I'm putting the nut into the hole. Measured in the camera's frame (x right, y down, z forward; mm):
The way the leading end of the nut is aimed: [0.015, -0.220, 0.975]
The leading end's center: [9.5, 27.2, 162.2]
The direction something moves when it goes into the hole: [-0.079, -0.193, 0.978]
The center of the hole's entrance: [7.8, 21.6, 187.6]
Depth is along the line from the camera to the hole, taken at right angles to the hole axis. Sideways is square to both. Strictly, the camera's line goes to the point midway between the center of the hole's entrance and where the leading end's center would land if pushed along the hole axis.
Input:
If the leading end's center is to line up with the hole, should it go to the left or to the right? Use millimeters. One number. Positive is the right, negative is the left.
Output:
0.5
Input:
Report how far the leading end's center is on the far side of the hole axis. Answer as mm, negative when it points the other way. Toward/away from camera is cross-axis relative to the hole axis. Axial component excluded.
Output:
0.3
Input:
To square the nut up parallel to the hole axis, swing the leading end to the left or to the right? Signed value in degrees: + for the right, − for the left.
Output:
-5.6
